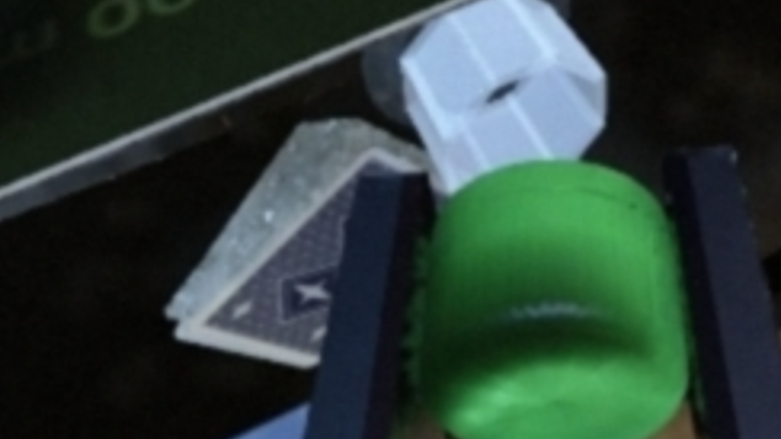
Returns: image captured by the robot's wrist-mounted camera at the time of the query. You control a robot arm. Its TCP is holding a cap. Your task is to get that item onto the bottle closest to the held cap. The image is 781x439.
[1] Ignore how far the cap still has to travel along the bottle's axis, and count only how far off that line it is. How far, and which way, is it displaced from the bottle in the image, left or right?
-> 3.9 mm left

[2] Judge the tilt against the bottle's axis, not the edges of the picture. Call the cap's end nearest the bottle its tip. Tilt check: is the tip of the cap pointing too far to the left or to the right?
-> right

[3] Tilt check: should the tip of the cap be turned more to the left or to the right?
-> left

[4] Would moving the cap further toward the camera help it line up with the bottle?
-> Yes
